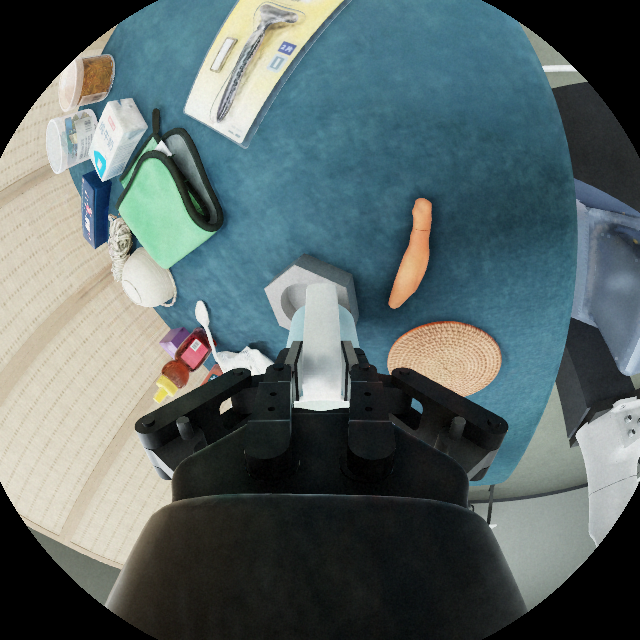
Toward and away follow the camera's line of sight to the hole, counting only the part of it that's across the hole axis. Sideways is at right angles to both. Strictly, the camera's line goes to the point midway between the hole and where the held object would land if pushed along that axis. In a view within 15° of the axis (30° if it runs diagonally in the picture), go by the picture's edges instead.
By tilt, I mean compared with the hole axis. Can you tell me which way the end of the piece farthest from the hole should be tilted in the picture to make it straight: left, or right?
Left
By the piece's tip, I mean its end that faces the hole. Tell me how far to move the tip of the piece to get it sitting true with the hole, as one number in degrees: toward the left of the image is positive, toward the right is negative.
-18.6°
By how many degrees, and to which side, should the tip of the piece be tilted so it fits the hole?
18.6° to the right
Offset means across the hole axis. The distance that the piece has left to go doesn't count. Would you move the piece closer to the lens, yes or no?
No
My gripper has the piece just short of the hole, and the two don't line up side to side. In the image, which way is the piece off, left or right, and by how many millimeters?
Right, 20.6 mm
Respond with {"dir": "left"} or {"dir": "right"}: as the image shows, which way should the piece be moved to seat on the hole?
{"dir": "left"}
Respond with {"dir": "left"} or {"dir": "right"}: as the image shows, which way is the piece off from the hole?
{"dir": "right"}
